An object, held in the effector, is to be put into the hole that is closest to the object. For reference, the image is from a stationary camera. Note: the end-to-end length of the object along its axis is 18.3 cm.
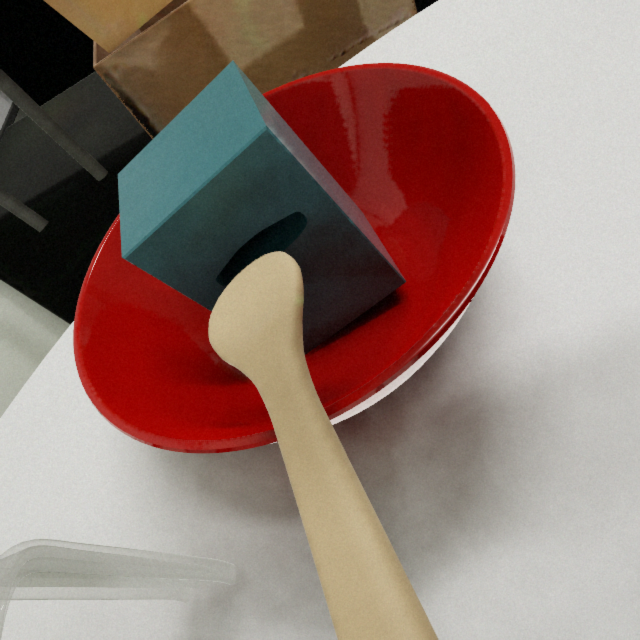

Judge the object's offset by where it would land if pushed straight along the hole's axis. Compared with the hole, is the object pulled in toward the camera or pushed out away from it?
Pulled in
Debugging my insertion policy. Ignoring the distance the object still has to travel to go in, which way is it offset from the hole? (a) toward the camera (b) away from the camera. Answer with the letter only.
a
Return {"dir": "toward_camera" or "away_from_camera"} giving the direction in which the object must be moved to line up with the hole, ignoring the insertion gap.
{"dir": "away_from_camera"}
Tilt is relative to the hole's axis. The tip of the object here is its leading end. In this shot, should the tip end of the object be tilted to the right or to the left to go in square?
It should be tilted to the right.
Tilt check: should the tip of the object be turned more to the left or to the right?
right
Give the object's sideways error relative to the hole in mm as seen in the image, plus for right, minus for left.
-7.1 mm
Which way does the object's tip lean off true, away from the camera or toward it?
Away
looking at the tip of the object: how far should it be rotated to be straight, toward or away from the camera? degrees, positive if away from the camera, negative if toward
-12°
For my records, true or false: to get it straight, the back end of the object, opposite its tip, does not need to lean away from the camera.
False
